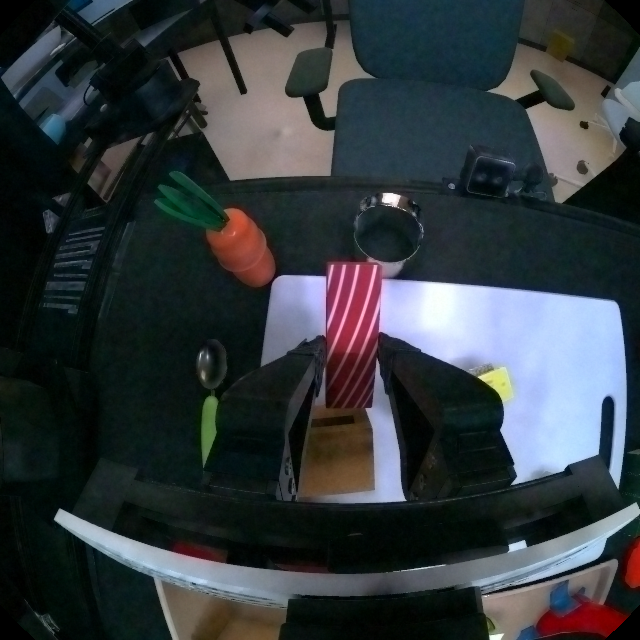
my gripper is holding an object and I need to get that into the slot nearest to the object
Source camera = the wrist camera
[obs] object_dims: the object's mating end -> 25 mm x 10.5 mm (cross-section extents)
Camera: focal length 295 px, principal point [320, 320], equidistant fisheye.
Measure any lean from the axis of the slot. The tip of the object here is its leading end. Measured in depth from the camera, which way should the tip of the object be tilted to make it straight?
Toward the camera
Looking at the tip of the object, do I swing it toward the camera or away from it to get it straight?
Toward
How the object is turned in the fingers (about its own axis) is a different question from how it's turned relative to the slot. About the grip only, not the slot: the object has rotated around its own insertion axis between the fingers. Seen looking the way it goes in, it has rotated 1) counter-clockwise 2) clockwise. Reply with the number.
1
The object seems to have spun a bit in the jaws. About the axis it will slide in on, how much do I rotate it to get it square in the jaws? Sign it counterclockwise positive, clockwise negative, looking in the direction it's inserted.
-5°
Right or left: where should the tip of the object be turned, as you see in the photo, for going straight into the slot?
right
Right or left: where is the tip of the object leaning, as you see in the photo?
left
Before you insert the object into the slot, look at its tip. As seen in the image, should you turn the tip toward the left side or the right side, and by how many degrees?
The right side, 6 degrees
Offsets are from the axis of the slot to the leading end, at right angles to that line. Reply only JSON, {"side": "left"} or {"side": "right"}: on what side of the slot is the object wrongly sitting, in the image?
{"side": "right"}
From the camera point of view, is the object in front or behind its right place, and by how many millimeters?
In front, 10 mm
